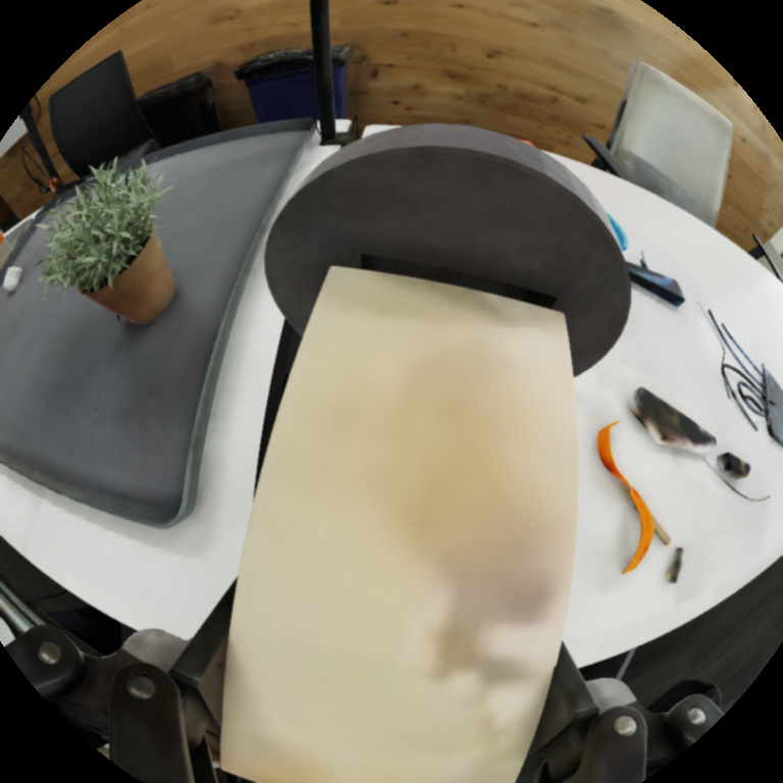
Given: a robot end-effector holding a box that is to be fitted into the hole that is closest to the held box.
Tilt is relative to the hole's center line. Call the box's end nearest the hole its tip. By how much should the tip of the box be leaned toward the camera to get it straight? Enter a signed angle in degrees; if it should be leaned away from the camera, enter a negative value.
2.5°
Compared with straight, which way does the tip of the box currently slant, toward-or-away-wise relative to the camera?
Away from the camera
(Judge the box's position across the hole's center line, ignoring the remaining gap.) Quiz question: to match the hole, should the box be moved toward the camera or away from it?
Away from it
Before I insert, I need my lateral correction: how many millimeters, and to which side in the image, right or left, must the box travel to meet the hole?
1.4 mm, right
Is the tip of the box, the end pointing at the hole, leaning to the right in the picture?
No
